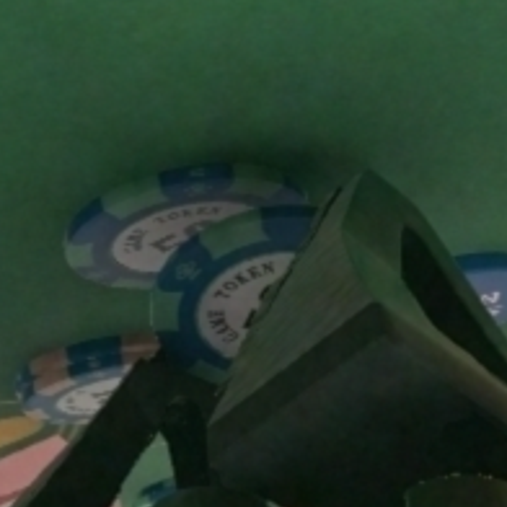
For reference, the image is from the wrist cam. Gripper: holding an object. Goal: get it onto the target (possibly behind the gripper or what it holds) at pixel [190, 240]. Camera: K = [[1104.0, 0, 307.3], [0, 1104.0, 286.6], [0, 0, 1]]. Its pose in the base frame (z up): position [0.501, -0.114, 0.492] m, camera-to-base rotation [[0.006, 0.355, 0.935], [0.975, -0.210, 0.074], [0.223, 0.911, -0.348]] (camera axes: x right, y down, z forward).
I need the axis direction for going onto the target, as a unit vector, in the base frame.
[0.00, 0.00, -1.00]
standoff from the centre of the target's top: 13 mm
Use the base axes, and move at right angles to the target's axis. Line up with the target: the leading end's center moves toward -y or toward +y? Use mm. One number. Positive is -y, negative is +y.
12
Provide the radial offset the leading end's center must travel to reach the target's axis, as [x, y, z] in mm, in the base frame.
[0.8, -11.5, 0.0]
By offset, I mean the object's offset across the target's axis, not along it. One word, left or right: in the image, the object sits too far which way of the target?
right
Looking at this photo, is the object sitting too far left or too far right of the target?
It's sitting too far right.
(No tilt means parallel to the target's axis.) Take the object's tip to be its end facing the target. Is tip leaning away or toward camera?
away
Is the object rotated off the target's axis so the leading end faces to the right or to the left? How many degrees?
3 degrees right
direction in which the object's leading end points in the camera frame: [-0.15, -0.72, 0.68]
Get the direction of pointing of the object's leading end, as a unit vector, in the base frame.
[0.37, 0.06, -0.93]
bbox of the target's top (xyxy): [65, 180, 310, 290]
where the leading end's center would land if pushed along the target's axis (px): (260,223)
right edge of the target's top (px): (312,214)
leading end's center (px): (277,296)
